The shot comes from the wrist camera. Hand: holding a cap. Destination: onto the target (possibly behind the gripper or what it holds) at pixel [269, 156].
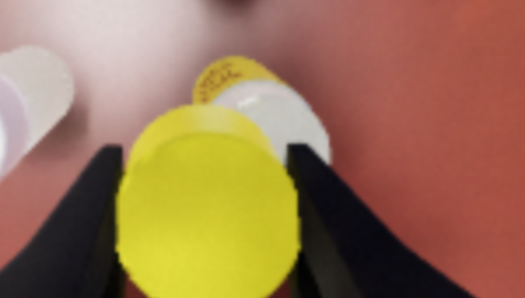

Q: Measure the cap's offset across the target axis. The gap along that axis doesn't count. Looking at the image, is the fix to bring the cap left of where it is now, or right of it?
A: The fix is to bring it right.
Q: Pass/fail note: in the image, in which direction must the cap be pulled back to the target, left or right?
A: Right
